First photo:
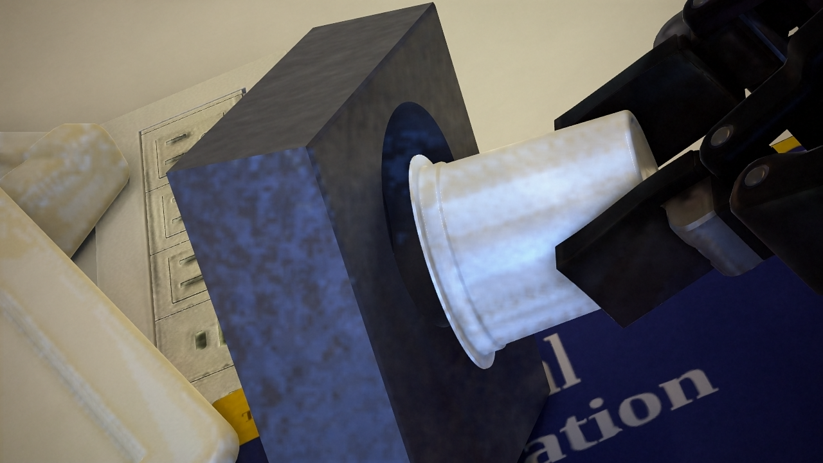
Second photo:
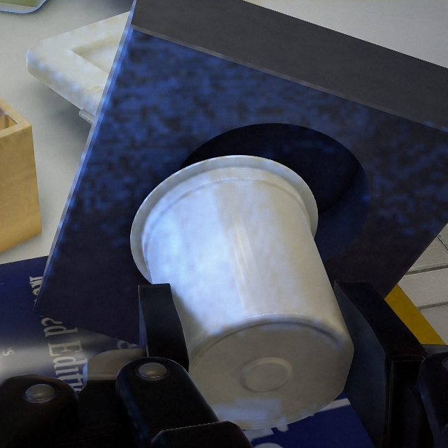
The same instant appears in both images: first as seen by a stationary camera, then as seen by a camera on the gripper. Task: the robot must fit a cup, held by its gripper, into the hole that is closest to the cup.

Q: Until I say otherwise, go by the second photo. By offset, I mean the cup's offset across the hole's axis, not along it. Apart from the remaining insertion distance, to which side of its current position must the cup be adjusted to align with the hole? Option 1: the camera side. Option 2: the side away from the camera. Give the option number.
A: 1

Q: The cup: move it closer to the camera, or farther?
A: Closer

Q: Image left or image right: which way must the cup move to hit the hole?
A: Image right

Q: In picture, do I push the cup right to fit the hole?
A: Yes

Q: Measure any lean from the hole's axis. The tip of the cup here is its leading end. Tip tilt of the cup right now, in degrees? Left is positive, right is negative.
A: +11.9°

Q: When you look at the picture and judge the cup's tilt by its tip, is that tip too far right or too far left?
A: The tip is too far left.
